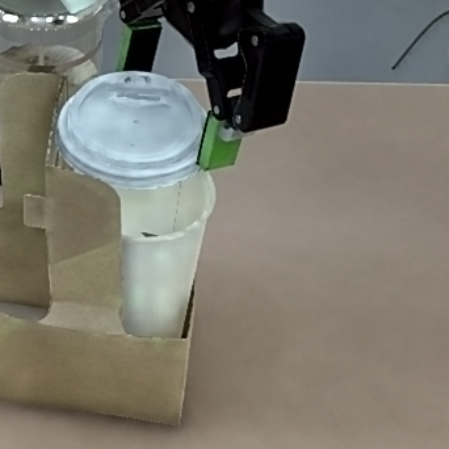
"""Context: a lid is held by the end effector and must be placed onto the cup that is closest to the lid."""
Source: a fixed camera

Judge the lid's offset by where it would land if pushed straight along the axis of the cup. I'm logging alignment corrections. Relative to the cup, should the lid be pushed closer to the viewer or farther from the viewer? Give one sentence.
It should be pushed farther from the viewer.
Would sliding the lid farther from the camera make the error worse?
No
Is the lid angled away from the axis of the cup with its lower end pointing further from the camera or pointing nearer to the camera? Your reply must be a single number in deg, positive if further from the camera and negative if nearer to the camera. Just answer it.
0
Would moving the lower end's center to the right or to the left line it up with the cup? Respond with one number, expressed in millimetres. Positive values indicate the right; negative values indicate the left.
6.4
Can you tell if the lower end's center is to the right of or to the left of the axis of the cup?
Left
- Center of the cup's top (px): (141, 187)
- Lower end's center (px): (134, 135)
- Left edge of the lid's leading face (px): (54, 129)
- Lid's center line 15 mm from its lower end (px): (135, 115)
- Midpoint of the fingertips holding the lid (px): (168, 134)
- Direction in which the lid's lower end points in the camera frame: [-0.02, 0.77, 0.64]
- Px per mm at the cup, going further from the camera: 1.1
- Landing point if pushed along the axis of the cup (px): (130, 191)
